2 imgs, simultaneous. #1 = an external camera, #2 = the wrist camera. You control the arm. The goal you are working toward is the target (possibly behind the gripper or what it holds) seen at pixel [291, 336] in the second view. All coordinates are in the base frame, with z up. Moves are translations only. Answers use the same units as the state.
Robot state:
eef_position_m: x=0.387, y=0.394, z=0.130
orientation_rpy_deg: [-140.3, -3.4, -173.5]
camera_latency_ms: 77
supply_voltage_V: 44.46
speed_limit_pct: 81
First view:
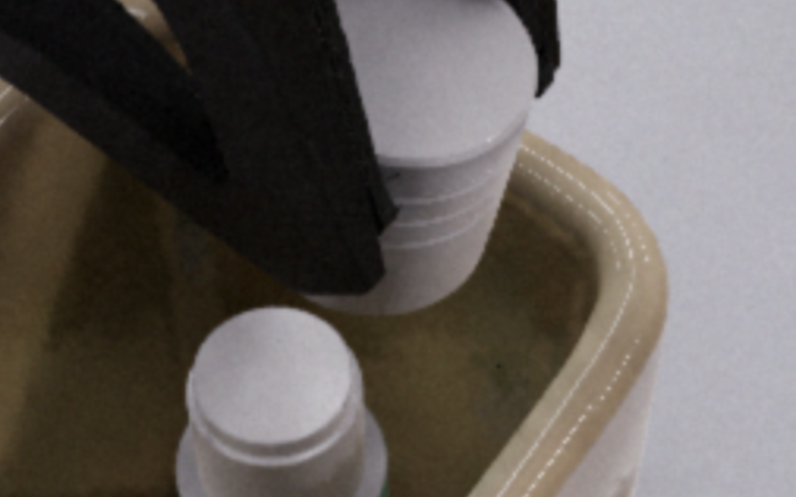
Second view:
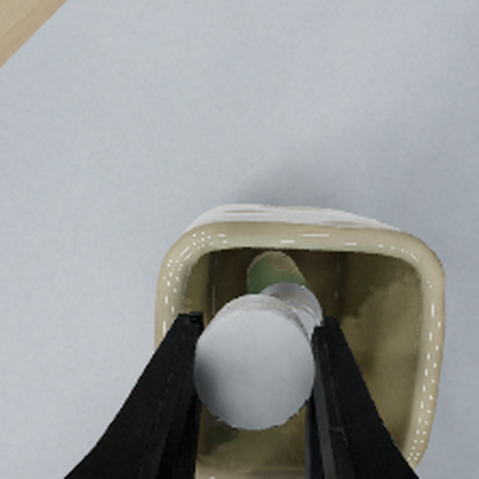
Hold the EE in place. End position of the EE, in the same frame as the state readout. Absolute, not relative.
x=0.387, y=0.394, z=0.130
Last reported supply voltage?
44.46 V
